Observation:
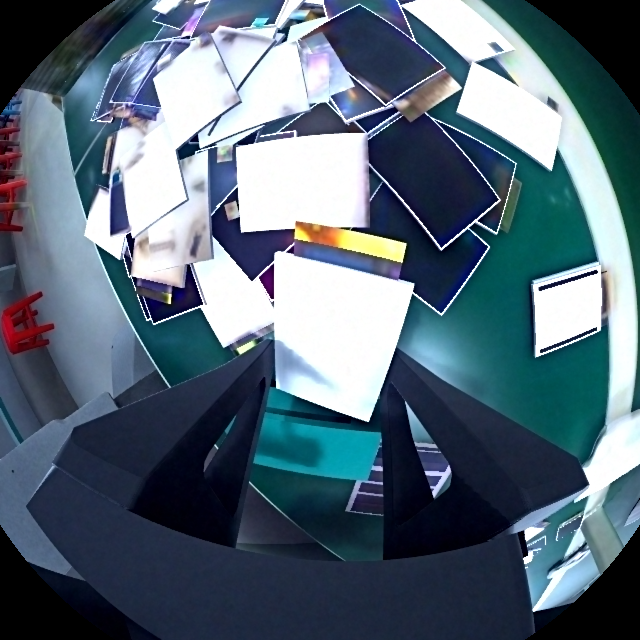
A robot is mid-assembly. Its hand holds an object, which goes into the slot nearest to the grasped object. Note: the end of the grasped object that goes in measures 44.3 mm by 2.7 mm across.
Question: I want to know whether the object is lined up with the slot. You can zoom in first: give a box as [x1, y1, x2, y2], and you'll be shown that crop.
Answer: [180, 200, 500, 520]
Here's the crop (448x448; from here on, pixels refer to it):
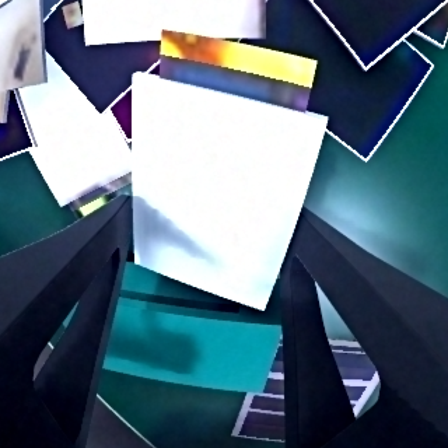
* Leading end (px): (198, 284)
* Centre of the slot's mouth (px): (172, 301)
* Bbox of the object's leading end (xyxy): [135, 258, 264, 311]
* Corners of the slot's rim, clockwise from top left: (112, 287), (239, 305), (238, 313), (108, 295)
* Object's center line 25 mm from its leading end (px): (207, 227)
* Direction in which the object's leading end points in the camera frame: [-0.09, 0.83, 0.55]
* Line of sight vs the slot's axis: 36°
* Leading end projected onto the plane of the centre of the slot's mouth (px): (198, 304)
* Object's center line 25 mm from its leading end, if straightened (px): (196, 227)

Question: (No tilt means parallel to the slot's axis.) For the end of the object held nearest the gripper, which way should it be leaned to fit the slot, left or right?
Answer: left

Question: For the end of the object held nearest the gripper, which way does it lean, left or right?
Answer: right

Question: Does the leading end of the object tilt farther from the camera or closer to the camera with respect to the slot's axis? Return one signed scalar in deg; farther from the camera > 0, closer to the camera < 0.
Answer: 1

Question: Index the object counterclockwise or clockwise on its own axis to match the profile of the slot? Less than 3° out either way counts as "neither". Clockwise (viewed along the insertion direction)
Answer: Counterclockwise

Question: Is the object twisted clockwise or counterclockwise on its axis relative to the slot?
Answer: Clockwise

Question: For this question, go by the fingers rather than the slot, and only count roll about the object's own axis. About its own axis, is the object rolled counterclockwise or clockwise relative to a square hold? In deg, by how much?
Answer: 19° clockwise

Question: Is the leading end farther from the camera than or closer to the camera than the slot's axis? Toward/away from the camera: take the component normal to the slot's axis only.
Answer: Closer

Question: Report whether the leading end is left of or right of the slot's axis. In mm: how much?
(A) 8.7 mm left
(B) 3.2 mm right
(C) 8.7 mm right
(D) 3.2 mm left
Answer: C

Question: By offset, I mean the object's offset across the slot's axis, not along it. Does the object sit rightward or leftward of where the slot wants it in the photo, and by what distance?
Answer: Rightward, 8.7 mm
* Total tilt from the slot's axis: 7°
